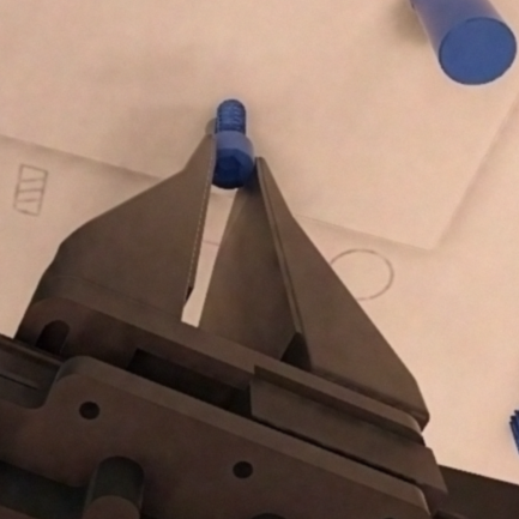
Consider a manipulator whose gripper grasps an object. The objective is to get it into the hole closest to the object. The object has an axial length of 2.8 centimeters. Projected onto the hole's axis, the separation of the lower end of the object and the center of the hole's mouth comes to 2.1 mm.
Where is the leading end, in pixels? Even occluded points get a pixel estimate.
(231, 111)

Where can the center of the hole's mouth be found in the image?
(220, 130)

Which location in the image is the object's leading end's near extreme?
(233, 99)

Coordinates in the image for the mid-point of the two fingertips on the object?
(227, 166)

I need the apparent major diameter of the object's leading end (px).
29

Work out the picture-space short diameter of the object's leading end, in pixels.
25

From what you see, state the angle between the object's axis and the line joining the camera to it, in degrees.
30

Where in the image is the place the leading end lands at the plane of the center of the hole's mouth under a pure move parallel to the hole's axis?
(232, 108)

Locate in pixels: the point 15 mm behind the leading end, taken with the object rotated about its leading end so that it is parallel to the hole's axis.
(227, 141)

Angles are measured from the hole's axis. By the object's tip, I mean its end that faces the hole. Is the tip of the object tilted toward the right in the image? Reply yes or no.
no

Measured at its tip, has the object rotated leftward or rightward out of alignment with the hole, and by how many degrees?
Leftward, 2°

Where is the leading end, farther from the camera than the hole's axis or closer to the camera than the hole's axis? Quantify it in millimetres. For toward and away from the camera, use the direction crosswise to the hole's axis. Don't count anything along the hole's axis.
8 mm closer

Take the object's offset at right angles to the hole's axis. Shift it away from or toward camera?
Away

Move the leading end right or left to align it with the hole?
left

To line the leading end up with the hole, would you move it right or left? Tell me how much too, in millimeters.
2 mm left
